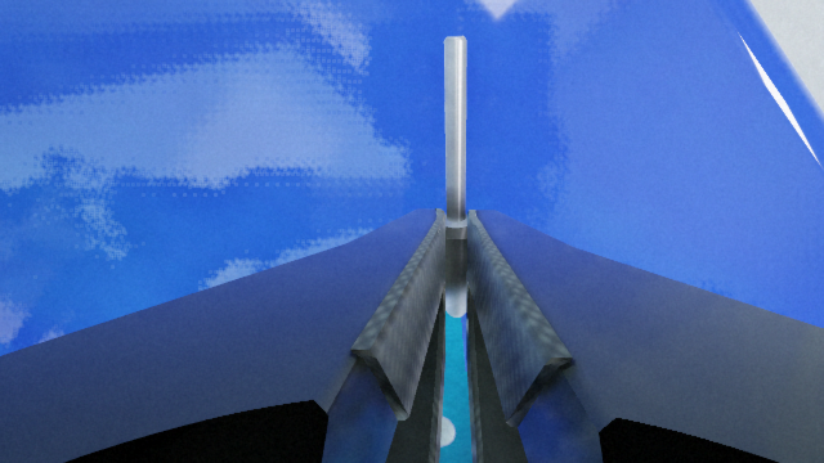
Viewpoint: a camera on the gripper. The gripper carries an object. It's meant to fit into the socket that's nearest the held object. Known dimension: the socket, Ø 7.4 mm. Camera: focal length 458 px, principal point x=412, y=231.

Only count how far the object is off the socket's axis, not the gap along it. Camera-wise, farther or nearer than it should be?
Farther

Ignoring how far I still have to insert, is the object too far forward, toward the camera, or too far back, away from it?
It's too far back.

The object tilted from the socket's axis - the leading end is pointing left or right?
right

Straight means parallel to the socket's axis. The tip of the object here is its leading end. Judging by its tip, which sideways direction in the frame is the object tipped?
Right
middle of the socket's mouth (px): x=437, y=430
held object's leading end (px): x=456, y=314
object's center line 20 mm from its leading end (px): x=456, y=217
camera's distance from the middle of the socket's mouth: 10.5 cm
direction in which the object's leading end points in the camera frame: [0.05, 0.90, 0.44]
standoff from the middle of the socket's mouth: 28 mm
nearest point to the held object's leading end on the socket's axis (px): x=456, y=325
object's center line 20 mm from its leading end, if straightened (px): x=474, y=219
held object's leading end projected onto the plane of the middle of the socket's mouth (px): x=437, y=416
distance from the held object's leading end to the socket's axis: 3 mm
